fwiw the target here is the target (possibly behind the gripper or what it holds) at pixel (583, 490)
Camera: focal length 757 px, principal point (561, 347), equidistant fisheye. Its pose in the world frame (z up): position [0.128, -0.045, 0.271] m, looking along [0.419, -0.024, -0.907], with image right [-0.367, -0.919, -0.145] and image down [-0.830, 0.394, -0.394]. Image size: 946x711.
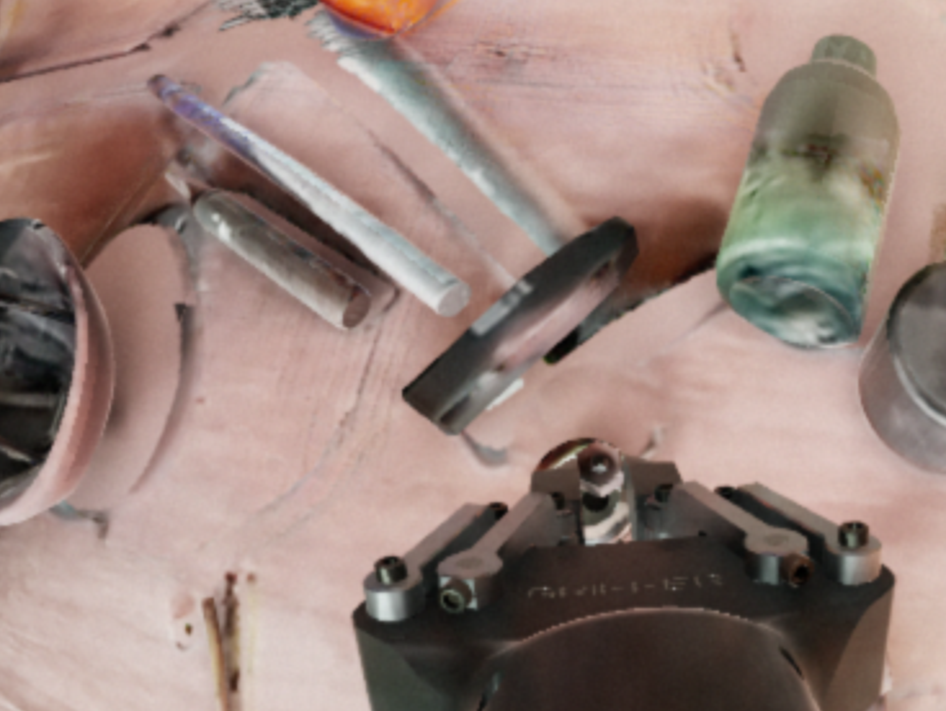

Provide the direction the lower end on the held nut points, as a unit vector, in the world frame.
[-0.10, 0.15, -0.98]

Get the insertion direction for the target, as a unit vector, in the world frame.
[0.00, 0.00, -1.00]

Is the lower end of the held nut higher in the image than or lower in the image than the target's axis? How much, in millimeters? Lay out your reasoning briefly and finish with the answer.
Lower end at (599, 475), target at (583, 490)
Gap along the axis ≈ 17.8 mm
Pushed straight in, it lands at (604, 487)
Its miss has a component of 2.4 px toward the top of the picture
Scale that way ≈ 2.89 px/mm
Offset = 2.4 / 2.89 = 0.8 mm
Final answer: 0.8 mm higher

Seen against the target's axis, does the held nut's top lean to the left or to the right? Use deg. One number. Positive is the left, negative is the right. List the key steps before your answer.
Lower end at (599, 475)
10 mm back along its center line: (599, 462)
If it were straight, that would be at (596, 467)
The difference has a component of 3.3 px to the right
At about 3.31 px/mm, that's 3.3 / 3.31 = 1.0 mm
Its top leans asin(1.0 / 10) = 6° that way, so its lower end points to the left
Final answer: -6

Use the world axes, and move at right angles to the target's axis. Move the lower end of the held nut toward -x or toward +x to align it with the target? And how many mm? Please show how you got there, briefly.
Move to the right ≈ -6.9 mm, along [-0.37, -0.93, 0.00]
Move toward the bottom of the picture ≈ 0.8 mm, along [-0.93, 0.37, 0.00]
x: -6.9 × -0.37 + 0.8 × -0.93 = 1.8 mm
Final answer: 1.8 mm +x

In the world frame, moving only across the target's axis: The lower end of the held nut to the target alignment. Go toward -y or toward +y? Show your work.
Move to the right ≈ -6.9 mm, along [-0.37, -0.93, 0.00]
Move toward the bottom of the picture ≈ 0.8 mm, along [-0.93, 0.37, 0.00]
y: -6.9 × -0.93 + 0.8 × 0.37 = 6.7 mm
Final answer: +y

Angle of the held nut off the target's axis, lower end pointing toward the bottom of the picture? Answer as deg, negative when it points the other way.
8

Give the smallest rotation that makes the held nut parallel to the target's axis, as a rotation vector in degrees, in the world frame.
[-8, -6, 0]

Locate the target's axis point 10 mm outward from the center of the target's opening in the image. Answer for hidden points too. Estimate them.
(580, 484)

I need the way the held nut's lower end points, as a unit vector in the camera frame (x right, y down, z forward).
[0.04, 0.53, 0.85]

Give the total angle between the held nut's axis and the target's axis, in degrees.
10
